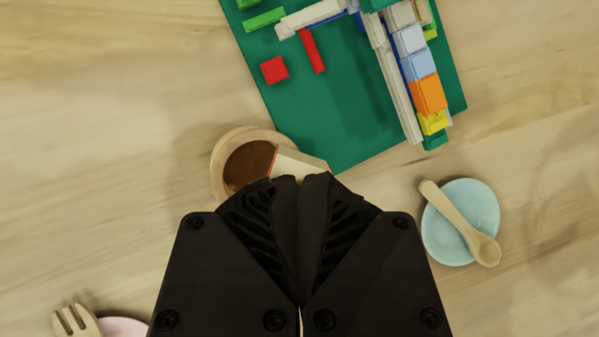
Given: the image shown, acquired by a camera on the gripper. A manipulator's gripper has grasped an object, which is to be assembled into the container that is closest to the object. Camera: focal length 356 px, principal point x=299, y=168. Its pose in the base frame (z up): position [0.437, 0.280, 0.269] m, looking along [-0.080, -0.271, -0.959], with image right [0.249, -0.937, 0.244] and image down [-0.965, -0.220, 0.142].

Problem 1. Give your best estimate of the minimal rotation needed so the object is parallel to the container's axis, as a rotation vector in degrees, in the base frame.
[11, 7, 0]
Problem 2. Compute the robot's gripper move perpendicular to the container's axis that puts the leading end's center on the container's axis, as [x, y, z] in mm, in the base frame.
[-6.5, 16.9, 0.0]
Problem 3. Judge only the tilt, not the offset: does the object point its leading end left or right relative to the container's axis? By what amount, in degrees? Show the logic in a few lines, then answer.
Leading end at x=294, y=176
10 mm back along its center line: x=294, y=180
If it were straight, that would be at x=298, y=179
The difference has a component of 3.9 px left
At about 1.76 px/mm, that's 3.9 / 1.76 = 2.2 mm
Its tail end leans asin(2.2 / 10) = 13° that way, so its leading end points right
Final answer: 13° right
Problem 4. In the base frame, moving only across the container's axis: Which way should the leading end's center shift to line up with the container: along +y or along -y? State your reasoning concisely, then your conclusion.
Move right ≈ -18.0 mm, along [0.26, -0.97, 0.00]
Move toward the bottom of the picture ≈ 1.9 mm, along [-0.97, -0.26, 0.00]
y: -18.0 × -0.97 + 1.9 × -0.26 = 17.0 mm
Final answer: +y
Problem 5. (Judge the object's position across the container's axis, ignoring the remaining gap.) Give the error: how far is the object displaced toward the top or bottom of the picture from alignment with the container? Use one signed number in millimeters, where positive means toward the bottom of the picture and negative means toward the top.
-1.9 mm
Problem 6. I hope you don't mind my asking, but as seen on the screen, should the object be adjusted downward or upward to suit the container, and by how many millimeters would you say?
Downward, 1.9 mm
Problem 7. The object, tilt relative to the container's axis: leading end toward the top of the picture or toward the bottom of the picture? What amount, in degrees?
4° up
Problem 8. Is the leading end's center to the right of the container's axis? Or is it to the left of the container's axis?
Right
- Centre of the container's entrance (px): x=260, y=176
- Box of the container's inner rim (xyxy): [223, 140, 295, 212]
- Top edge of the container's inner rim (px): x=259, y=139
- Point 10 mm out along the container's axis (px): x=262, y=179
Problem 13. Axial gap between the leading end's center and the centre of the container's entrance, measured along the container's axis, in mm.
Can't tell exactly when looking along the axis: about 2 to 25 mm. A look from the side would settle it.
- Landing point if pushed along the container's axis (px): x=289, y=172
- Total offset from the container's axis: 18.1 mm
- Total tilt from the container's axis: 13°
